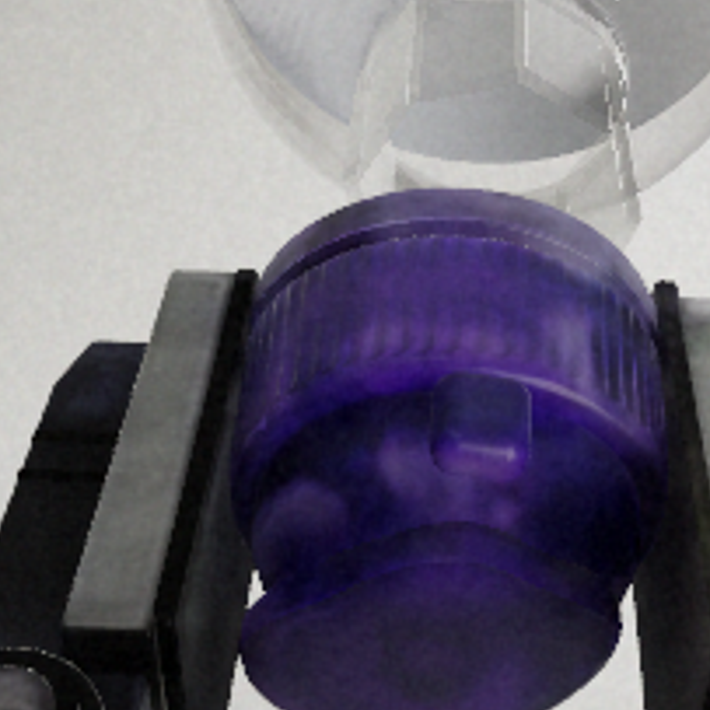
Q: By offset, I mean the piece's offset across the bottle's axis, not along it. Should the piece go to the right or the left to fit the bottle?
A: It should go to the right.
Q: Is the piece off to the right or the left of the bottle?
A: It's off to the left.
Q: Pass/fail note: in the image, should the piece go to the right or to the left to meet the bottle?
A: To the right
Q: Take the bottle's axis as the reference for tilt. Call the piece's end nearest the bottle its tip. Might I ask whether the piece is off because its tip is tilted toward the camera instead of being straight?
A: Yes
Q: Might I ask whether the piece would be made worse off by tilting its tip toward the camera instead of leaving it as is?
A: Yes
